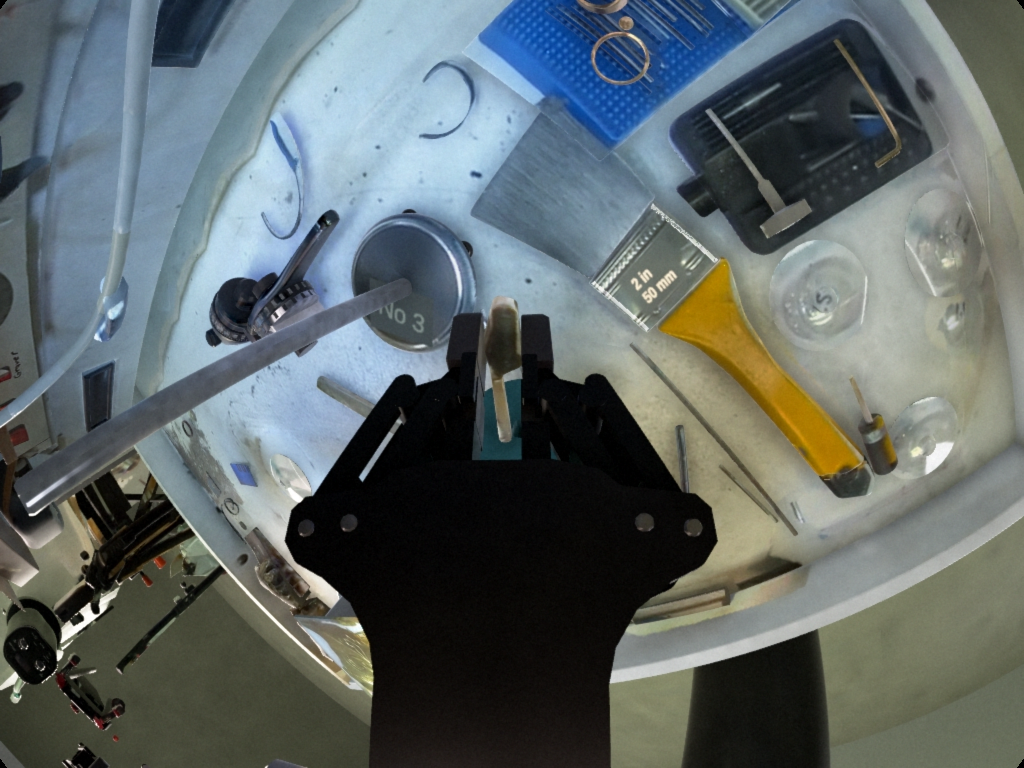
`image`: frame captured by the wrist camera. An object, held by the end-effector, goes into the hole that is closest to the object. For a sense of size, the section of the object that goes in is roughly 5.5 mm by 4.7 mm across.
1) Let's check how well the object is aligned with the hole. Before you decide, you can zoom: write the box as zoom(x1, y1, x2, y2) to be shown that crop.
zoom(460, 350, 570, 460)
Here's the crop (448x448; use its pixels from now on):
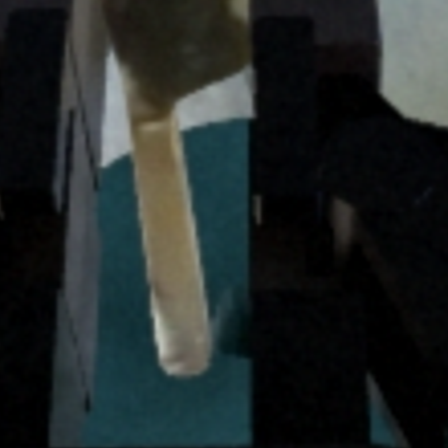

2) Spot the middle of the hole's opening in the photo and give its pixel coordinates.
[249, 322]

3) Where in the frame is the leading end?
[186, 355]

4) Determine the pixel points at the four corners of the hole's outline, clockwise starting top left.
[226, 282], [295, 295], [272, 363], [202, 349]

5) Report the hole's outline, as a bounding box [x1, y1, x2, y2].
[202, 282, 295, 363]

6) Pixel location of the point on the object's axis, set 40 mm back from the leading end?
[147, 67]

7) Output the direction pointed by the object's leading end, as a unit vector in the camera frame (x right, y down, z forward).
[0.07, 0.66, 0.75]

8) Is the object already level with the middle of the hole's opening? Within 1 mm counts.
Yes

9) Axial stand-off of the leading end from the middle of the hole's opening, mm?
0.4 mm

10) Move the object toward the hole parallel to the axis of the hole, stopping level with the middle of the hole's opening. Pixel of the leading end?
[187, 358]

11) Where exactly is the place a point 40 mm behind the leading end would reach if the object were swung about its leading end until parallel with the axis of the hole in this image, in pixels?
[108, 95]

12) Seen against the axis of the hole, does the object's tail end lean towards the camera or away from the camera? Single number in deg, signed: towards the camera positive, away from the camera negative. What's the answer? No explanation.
-3

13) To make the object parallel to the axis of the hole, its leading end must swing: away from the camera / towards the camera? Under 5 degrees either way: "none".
none

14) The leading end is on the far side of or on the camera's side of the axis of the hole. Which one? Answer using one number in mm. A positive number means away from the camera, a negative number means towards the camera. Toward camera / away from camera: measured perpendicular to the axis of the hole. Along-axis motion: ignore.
-2.1

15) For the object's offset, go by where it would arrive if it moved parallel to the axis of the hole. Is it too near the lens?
Yes

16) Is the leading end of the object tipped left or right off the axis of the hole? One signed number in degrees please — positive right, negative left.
-5

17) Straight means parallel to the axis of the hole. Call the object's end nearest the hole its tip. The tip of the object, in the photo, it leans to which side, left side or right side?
left

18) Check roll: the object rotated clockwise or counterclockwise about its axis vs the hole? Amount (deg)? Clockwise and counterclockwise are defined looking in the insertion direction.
Counterclockwise, 19 degrees
